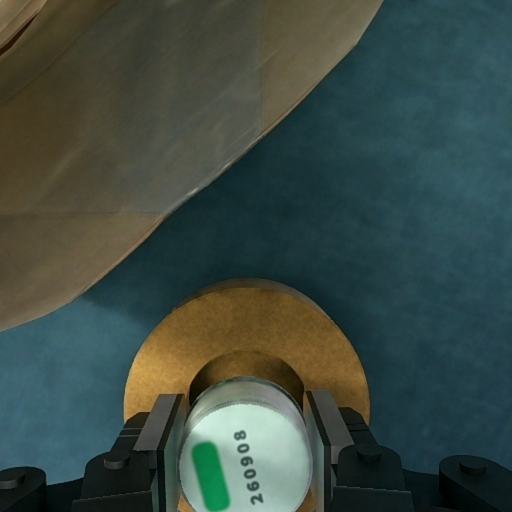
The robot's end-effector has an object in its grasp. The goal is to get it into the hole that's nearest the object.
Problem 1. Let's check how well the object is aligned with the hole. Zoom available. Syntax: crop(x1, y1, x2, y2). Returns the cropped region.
crop(100, 262, 350, 512)
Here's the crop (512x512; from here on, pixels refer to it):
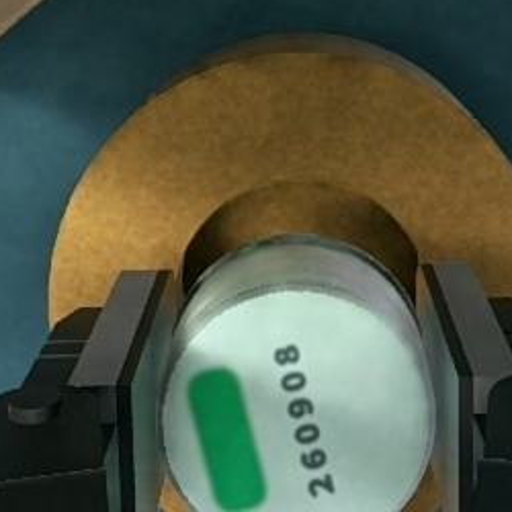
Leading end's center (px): (297, 358)
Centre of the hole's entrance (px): (300, 304)
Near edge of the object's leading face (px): (300, 232)
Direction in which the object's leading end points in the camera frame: [-0.01, -0.04, 1.00]
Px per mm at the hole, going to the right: 7.0
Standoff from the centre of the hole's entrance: 13.2 mm
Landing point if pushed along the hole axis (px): (298, 324)
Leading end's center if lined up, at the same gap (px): (300, 337)

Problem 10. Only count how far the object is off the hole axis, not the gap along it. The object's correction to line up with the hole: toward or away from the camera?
Toward
